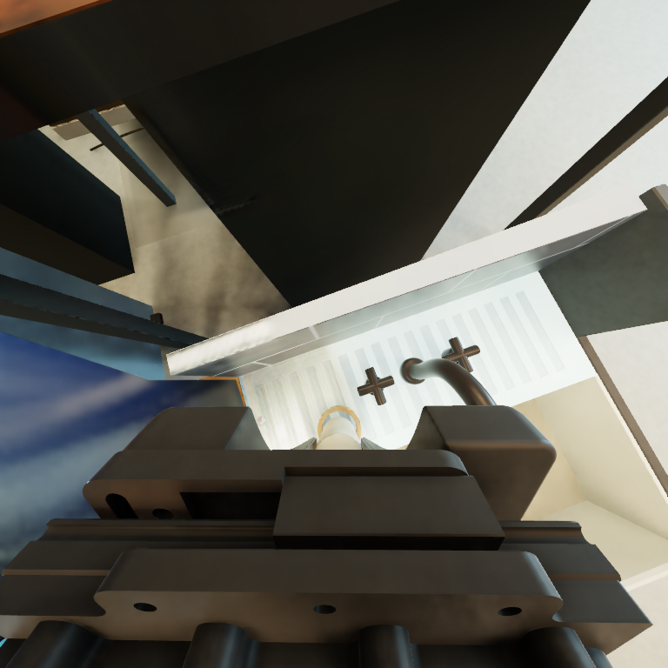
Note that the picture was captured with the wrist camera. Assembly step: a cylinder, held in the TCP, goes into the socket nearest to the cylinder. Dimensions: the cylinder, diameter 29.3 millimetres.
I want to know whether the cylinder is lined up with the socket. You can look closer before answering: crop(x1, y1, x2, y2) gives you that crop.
crop(300, 360, 400, 460)
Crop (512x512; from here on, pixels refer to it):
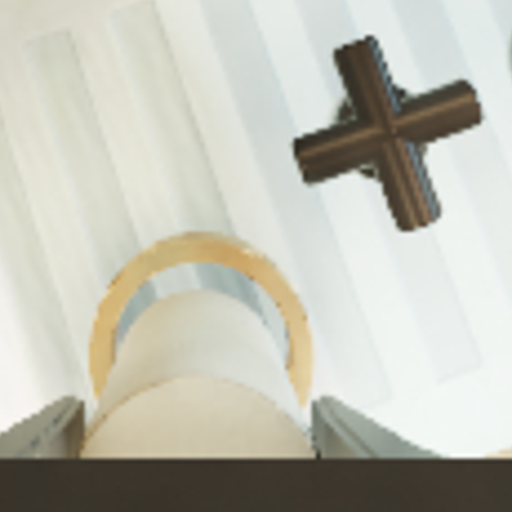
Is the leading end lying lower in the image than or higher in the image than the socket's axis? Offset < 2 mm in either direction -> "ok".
Lower
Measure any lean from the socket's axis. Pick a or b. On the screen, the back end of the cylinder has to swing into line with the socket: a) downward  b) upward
a
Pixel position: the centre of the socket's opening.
(201, 357)
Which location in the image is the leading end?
(198, 376)
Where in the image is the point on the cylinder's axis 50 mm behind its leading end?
(198, 441)
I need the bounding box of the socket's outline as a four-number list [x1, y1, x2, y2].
[111, 262, 291, 453]
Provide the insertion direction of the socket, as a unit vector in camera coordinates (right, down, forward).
[0.04, 0.19, 0.98]
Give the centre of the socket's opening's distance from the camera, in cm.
23.2 cm
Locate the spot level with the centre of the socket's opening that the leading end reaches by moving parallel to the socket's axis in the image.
(198, 374)
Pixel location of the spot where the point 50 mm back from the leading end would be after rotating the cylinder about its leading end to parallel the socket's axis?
(193, 459)
